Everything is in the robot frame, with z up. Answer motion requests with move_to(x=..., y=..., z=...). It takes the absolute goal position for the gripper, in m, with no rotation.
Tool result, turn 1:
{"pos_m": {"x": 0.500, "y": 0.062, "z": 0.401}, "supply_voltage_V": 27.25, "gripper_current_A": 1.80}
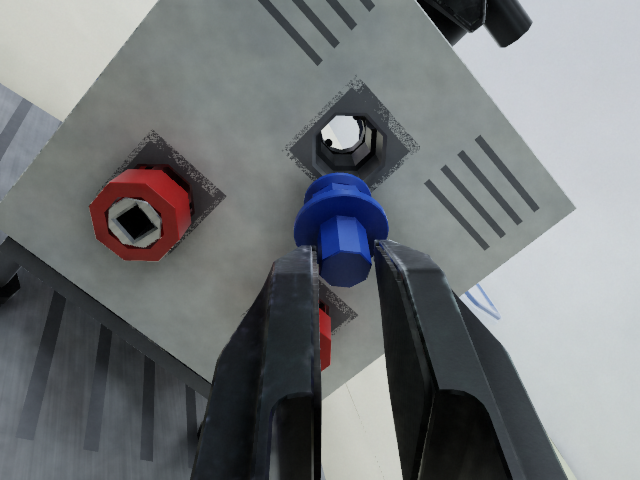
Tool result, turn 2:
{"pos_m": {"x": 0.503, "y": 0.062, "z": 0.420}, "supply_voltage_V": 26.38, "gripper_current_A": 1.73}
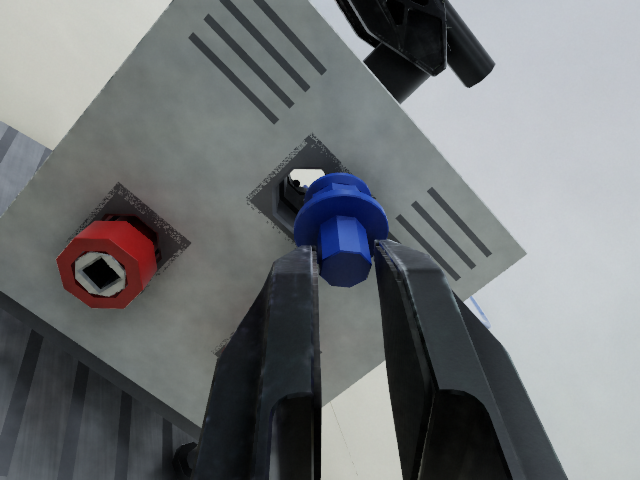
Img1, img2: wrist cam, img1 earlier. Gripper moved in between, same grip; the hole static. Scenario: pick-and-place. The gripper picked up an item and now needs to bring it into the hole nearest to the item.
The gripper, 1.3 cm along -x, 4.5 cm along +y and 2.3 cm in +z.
move_to(x=0.490, y=0.107, z=0.443)
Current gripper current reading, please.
1.73 A
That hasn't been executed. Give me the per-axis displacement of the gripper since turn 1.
{"x": 0.003, "y": 0.000, "z": 0.019}
